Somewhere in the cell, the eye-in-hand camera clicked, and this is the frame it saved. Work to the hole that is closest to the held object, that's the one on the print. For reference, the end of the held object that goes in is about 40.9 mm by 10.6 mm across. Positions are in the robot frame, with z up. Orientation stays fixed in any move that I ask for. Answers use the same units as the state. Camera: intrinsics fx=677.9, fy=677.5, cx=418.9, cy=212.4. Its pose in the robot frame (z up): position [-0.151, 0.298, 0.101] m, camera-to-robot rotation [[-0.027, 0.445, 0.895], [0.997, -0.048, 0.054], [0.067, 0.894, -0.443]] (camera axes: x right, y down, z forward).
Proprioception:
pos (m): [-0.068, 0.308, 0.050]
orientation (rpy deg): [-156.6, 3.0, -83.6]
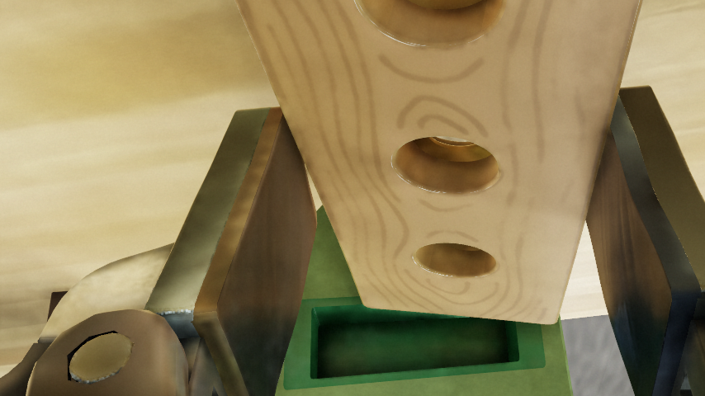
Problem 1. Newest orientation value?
[-156.6, 3.0, -83.6]
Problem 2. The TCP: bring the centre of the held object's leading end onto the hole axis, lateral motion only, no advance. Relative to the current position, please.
[0.000, -0.010, 0.005]
